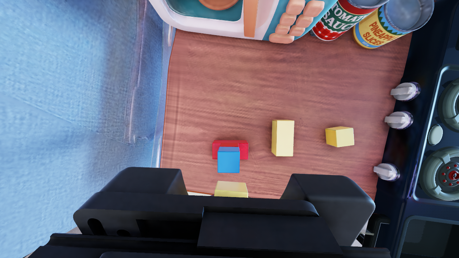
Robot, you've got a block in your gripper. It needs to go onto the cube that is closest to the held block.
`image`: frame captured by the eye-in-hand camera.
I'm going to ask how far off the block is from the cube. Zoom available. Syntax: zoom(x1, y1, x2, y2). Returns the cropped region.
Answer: zoom(190, 140, 290, 240)
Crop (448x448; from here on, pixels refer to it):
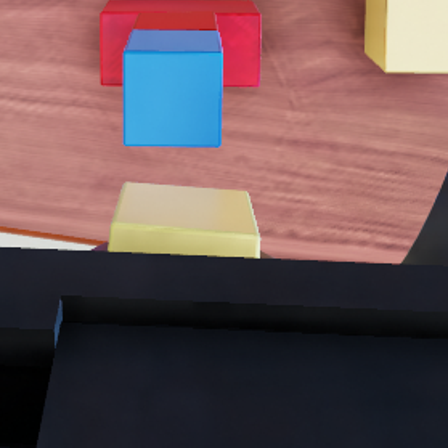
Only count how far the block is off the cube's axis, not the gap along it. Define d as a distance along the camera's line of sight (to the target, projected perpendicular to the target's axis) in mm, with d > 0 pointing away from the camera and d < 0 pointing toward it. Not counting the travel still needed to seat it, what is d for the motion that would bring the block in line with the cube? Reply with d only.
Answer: -24.1
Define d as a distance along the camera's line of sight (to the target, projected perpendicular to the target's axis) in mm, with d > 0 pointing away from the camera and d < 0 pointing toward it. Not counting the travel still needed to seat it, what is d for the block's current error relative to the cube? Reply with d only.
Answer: 24.1
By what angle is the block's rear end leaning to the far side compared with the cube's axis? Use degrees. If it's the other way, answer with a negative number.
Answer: -8.9
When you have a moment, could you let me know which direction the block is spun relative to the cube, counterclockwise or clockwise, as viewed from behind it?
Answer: Clockwise
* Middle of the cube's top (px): [172, 100]
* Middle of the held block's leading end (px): [180, 246]
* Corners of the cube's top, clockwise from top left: [122, 50], [224, 51], [222, 149], [121, 147]
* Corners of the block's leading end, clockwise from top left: [121, 180], [248, 190], [240, 312], [112, 302]
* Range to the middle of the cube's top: 20.0 cm
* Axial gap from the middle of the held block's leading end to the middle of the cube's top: 35.9 mm
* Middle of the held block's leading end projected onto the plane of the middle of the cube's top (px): [181, 180]
